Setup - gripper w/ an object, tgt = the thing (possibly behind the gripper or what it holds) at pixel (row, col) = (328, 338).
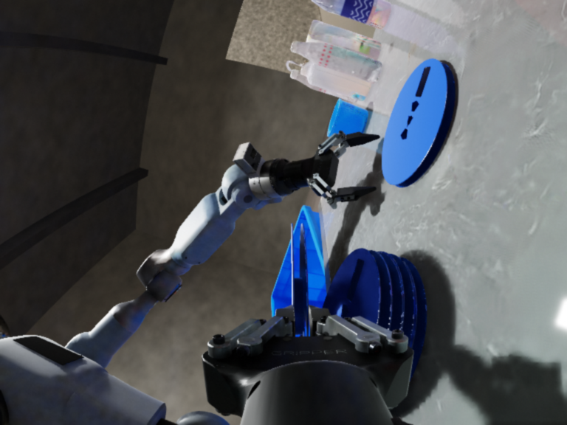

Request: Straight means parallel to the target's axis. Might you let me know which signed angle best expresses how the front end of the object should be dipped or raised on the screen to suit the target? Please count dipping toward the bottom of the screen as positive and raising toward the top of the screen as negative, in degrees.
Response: +15°
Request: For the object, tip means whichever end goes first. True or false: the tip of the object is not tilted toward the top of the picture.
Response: False
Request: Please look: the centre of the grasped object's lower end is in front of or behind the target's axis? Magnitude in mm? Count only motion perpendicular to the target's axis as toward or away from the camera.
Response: Hard to tell from this view: probably between 3.0 mm behind and 17.0 mm behind. A closer look or another angle would help.
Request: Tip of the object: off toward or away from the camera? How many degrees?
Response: Toward, 9°
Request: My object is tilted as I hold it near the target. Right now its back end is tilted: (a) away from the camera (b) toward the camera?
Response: a
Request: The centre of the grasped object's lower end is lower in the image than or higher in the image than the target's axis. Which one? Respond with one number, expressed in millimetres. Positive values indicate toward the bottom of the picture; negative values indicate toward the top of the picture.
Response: -15.3
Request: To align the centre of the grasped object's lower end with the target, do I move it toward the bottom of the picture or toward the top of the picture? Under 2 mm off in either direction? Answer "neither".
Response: down
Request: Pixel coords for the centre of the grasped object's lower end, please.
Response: [303, 306]
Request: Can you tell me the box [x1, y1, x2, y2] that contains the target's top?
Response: [310, 248, 379, 411]
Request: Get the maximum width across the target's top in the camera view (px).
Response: 168 px
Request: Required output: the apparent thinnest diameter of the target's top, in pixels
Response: 59 px
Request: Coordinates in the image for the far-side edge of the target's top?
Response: [317, 322]
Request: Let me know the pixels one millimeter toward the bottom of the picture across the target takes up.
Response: 0.9
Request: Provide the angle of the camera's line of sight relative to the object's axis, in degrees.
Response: 87°
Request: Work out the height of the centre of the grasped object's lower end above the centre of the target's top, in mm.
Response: 40.7 mm
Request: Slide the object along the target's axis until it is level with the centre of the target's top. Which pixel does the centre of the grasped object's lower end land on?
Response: [338, 314]
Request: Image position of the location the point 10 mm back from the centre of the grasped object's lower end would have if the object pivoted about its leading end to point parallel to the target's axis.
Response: [294, 304]
